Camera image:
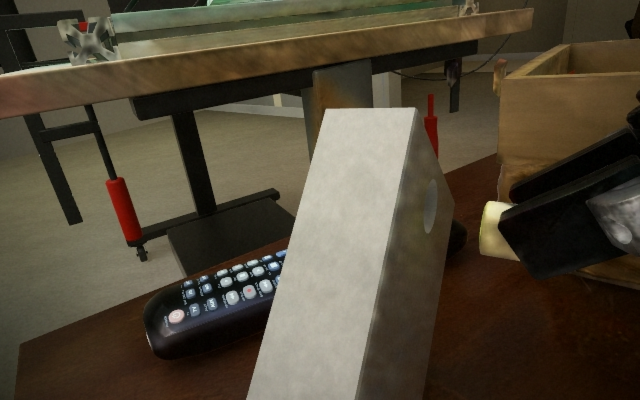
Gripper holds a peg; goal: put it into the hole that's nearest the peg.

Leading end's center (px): (482, 227)
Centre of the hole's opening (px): (430, 206)
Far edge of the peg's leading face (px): (485, 227)
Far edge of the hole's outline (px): (436, 207)
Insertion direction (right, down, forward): [-0.87, -0.10, 0.48]
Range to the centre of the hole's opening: 14.3 cm
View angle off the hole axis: 77 degrees
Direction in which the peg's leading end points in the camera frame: [-0.88, -0.12, 0.47]
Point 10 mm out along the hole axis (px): (460, 209)
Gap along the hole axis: 17.2 mm
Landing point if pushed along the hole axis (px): (431, 221)
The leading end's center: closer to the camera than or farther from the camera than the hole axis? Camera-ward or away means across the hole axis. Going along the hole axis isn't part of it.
Farther
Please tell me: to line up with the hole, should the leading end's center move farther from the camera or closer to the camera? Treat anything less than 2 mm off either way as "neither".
Closer
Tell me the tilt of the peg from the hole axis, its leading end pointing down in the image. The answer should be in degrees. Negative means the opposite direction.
-1
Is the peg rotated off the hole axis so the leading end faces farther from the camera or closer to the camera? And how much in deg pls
1 degree closer
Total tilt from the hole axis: 1 degree
